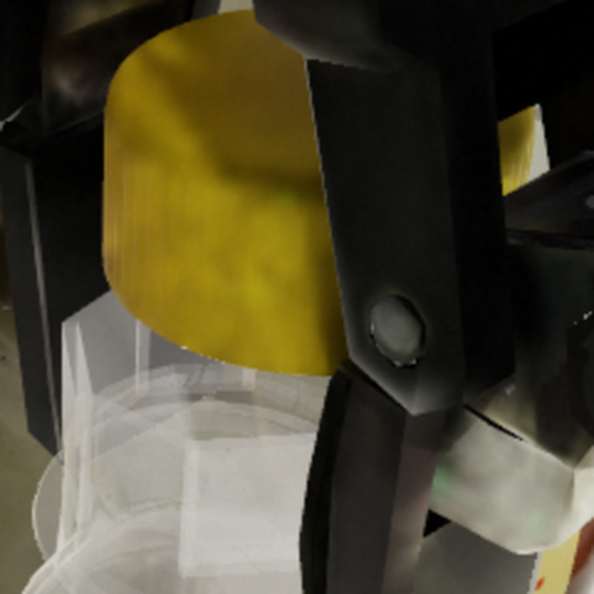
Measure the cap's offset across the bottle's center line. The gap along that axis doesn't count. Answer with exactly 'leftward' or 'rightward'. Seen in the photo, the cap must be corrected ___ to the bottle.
leftward
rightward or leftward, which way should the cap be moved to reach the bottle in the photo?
leftward
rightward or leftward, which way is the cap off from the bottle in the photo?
rightward
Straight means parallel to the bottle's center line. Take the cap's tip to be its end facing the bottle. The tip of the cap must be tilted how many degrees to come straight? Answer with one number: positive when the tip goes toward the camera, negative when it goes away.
+2°
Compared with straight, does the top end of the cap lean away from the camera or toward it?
toward
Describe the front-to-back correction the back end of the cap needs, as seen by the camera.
Leaning away from the camera
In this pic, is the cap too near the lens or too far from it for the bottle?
Too far
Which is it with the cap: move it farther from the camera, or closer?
Move it closer to the camera, 7 mm.
